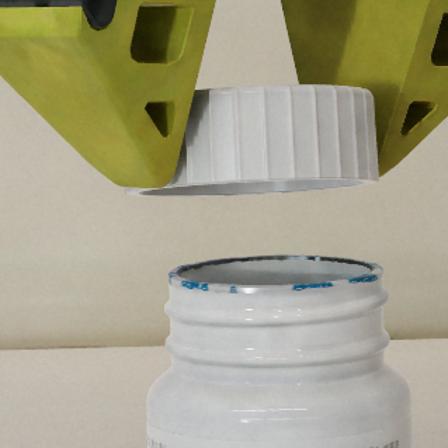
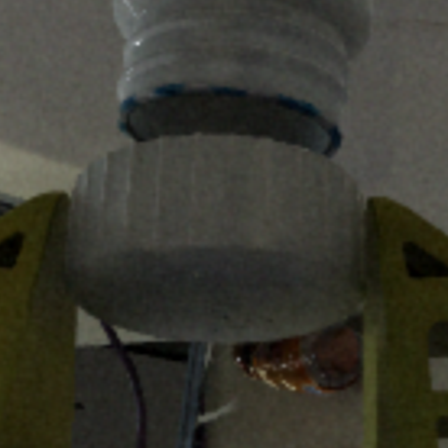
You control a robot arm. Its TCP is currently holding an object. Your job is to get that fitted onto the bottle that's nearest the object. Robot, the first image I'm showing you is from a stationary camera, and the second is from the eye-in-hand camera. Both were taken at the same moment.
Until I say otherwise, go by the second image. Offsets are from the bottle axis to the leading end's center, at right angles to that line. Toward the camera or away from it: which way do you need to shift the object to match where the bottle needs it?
Away

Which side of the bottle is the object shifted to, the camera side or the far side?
The camera side, 5.9 mm.

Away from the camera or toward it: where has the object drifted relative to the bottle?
Toward it

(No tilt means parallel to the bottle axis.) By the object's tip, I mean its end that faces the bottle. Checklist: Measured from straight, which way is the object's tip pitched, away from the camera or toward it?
The tip is pitched 9° away from the camera.

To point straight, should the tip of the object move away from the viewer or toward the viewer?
toward

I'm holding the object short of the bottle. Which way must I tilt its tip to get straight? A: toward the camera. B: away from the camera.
A

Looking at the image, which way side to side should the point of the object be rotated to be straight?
Right

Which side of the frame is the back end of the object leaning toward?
Right
